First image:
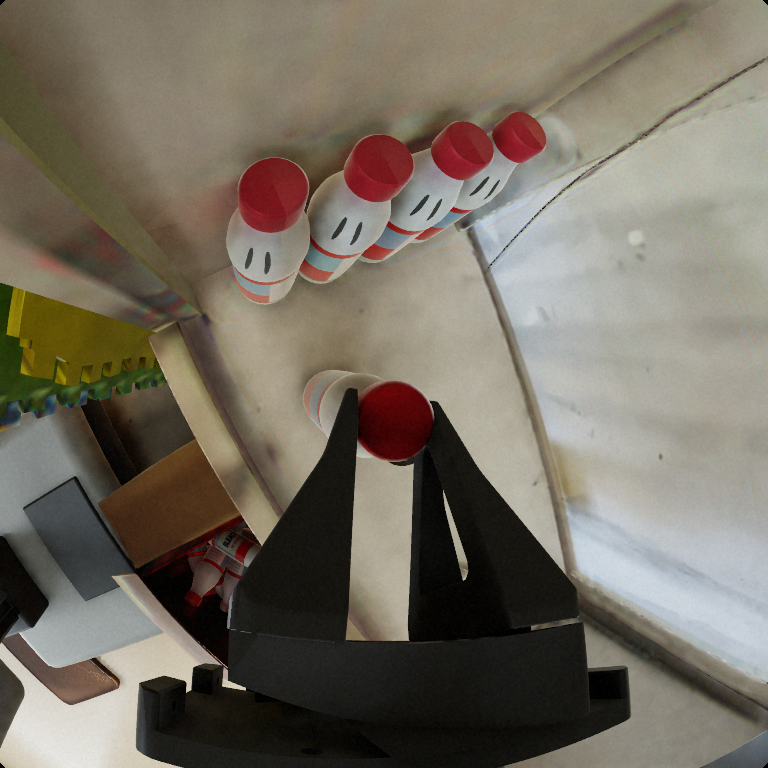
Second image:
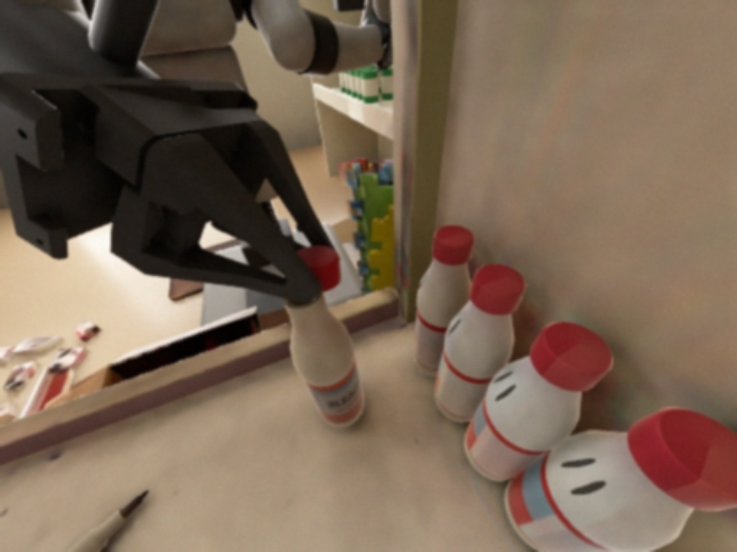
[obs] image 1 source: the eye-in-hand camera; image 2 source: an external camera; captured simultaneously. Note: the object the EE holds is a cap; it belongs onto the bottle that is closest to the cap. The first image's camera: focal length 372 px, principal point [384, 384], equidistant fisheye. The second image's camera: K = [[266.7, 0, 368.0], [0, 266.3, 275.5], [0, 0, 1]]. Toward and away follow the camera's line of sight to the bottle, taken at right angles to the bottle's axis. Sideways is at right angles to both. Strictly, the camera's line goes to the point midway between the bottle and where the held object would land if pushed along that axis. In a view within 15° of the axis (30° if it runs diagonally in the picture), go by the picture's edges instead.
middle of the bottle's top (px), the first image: [405, 437]
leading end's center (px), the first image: [387, 418]
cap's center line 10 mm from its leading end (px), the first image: [393, 421]
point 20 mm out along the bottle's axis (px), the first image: [429, 449]
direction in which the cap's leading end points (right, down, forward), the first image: [-0.17, 0.01, 0.99]
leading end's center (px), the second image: [317, 278]
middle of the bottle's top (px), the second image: [302, 293]
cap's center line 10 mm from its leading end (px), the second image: [315, 263]
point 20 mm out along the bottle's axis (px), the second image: [291, 264]
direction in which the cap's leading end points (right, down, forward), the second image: [-0.01, 0.82, 0.57]
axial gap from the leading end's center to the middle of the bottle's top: 3.2 mm
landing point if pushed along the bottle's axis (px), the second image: [319, 283]
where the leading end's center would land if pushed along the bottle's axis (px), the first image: [384, 417]

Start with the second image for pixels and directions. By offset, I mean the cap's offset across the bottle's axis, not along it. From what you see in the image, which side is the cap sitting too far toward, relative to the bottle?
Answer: The right

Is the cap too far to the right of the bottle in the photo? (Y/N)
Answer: Y

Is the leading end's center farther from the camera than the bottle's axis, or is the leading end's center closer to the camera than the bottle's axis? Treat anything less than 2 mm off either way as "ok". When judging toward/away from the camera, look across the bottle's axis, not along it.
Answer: farther

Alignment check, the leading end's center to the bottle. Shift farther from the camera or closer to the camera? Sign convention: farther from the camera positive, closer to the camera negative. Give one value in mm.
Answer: -3.8

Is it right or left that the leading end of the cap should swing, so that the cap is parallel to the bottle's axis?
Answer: right

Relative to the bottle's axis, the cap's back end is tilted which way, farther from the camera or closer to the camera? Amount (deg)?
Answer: farther, 6 degrees
